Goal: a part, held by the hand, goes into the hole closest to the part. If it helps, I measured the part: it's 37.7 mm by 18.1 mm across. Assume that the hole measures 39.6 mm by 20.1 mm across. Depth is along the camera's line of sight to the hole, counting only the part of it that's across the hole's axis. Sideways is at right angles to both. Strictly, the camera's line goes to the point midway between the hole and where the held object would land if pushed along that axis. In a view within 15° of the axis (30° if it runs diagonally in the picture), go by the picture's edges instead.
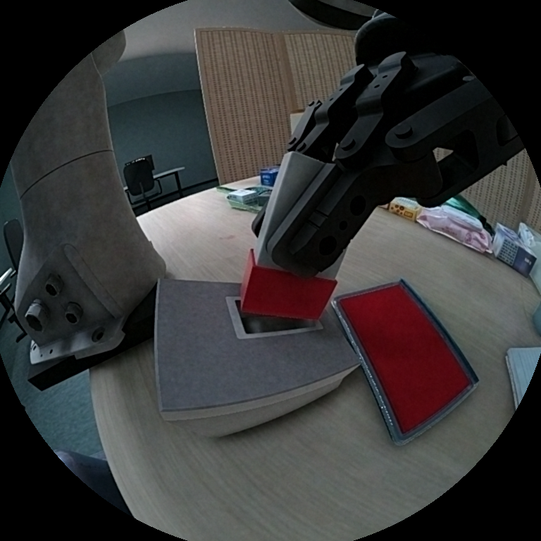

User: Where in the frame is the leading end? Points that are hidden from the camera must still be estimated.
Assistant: (279, 304)

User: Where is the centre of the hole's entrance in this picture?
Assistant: (277, 314)

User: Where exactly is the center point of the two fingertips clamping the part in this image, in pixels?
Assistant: (287, 238)

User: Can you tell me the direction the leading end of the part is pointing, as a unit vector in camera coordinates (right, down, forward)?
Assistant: [-0.27, 0.86, 0.43]

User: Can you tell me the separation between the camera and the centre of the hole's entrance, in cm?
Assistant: 9.7 cm

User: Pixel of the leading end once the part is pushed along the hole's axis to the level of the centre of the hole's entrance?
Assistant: (275, 311)

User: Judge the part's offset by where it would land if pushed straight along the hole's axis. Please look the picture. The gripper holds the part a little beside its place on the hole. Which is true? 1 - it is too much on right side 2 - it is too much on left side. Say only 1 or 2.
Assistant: 2

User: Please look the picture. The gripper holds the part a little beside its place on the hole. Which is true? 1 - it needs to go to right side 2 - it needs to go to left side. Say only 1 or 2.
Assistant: 1

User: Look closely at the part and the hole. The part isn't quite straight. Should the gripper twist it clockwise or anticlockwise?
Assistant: anticlockwise

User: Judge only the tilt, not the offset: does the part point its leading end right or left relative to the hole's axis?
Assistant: right

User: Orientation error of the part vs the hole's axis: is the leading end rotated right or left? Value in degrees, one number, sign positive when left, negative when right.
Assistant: -7

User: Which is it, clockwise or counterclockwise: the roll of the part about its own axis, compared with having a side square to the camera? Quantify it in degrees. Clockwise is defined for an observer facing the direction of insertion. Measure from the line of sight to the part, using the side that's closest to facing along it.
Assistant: counterclockwise, 23 degrees

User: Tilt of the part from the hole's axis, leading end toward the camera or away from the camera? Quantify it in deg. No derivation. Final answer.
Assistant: toward, 4 degrees

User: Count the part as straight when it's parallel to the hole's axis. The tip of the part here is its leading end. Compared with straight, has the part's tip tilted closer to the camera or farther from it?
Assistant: Closer to the camera.

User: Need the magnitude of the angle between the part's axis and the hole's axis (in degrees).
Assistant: 8 degrees
